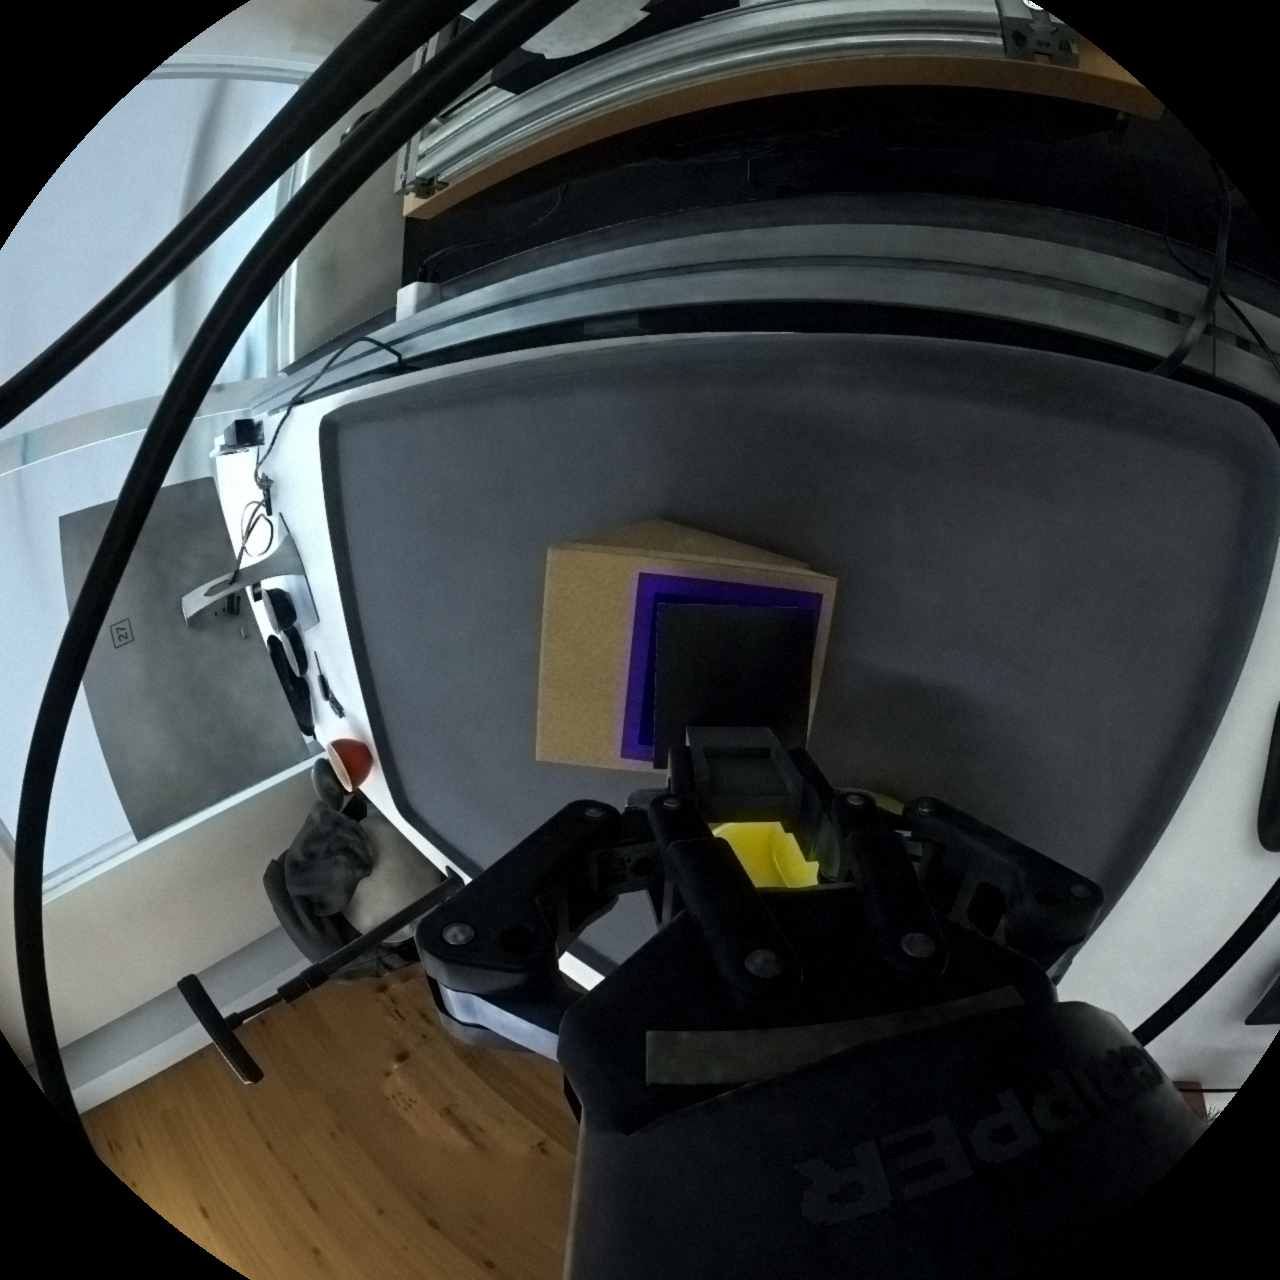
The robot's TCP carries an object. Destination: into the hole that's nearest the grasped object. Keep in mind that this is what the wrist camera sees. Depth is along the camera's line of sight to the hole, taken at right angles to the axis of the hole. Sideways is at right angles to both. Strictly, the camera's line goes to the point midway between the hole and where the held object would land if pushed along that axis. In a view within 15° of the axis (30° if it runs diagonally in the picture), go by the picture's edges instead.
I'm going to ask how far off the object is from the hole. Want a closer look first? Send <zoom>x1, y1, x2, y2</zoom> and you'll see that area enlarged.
<zoom>540, 510, 820, 790</zoom>
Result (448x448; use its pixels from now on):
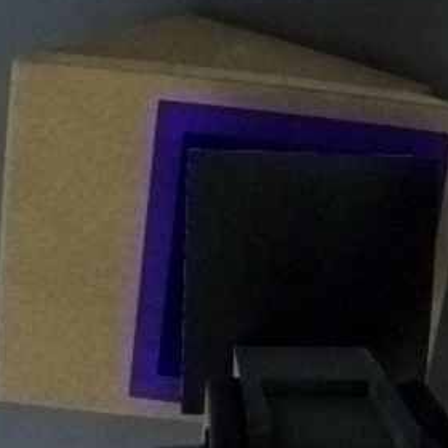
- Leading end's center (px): (308, 282)
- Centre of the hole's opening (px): (289, 270)
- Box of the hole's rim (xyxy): [156, 131, 424, 393]
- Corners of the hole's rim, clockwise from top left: (183, 131), (424, 158), (381, 393), (156, 376)
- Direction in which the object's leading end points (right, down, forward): [0.03, -0.16, 0.99]
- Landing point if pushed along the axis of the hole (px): (298, 265)
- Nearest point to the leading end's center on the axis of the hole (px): (299, 288)

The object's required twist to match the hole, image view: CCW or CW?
CW

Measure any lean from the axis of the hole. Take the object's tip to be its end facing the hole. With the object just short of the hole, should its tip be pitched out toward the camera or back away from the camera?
Out toward the camera

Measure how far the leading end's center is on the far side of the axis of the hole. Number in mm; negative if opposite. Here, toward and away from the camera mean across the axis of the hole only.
-0.1
